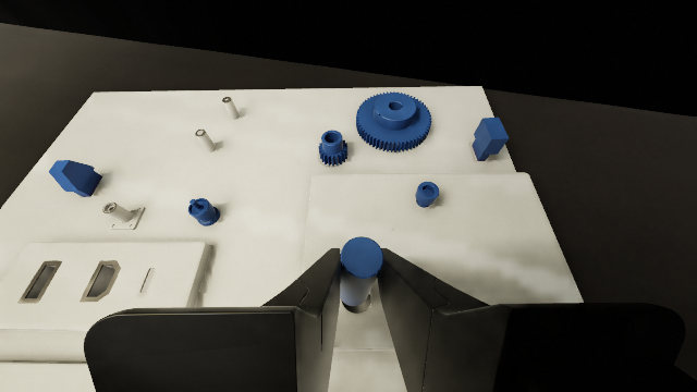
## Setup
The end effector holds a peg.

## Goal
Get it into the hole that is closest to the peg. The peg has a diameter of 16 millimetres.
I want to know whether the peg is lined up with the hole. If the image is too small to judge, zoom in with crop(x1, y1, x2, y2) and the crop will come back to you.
crop(300, 230, 410, 340)
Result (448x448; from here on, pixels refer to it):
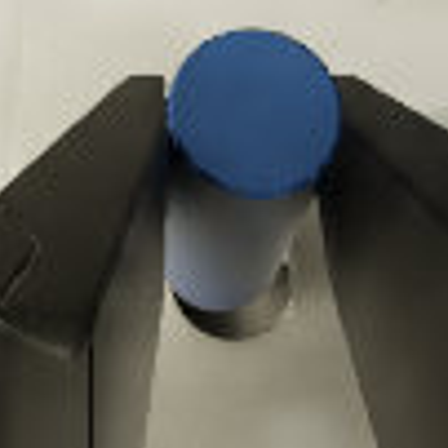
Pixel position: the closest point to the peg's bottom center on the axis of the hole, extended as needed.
[232, 263]
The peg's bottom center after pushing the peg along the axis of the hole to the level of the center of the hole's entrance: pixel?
[219, 253]
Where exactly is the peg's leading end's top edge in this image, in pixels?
[217, 184]
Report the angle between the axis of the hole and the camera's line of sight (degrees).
9
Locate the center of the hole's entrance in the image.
[232, 270]
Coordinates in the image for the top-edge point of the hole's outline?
[231, 204]
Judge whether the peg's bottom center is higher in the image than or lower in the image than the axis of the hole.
Higher
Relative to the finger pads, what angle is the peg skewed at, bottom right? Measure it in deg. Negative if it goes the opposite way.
-1
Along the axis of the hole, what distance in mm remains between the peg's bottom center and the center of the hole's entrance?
Can't tell exactly from nearly end-on: roughly 1 to 16 mm. A side view would help.
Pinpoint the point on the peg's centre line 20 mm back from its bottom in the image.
[231, 201]
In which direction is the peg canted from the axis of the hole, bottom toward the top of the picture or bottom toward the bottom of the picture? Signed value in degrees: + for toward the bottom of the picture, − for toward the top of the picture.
3
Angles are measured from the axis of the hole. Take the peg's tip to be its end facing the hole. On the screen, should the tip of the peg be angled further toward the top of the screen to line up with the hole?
Yes
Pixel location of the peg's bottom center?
[218, 246]
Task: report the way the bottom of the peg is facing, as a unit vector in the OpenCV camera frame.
[-0.05, 0.56, 0.83]
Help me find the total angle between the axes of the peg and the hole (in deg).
6
